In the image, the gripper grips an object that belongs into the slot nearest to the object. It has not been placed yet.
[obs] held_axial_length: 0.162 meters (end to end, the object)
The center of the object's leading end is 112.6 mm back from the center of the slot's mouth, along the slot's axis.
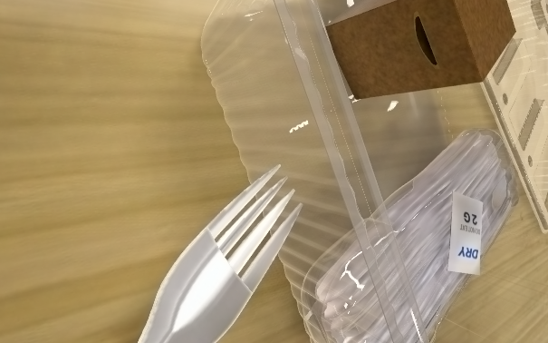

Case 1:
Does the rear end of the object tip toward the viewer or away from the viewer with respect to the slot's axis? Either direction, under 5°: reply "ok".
toward
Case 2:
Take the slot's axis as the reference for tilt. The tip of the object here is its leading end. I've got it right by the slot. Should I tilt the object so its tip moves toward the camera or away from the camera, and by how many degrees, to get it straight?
Tip toward the camera, 7°
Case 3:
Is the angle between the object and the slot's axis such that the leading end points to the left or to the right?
left
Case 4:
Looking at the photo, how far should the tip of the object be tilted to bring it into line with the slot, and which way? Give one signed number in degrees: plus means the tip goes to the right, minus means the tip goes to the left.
3°
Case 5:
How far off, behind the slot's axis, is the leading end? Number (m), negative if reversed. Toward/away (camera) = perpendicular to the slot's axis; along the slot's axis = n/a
-0.001
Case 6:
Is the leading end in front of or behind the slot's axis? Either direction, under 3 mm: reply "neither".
neither
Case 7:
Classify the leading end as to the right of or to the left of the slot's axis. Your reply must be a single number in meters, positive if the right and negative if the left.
0.000
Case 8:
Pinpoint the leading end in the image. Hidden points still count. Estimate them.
[291, 183]
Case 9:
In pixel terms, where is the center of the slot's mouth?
[423, 42]
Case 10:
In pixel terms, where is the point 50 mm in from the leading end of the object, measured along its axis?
[194, 303]
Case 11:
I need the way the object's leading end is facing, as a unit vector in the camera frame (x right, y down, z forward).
[0.59, -0.53, 0.61]
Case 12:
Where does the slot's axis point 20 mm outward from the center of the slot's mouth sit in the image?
[406, 60]
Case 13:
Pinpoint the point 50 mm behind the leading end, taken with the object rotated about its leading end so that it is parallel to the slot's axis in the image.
[183, 298]
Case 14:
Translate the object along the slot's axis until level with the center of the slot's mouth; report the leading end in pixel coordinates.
[424, 41]
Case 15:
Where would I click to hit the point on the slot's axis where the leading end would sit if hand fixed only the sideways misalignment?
[290, 183]
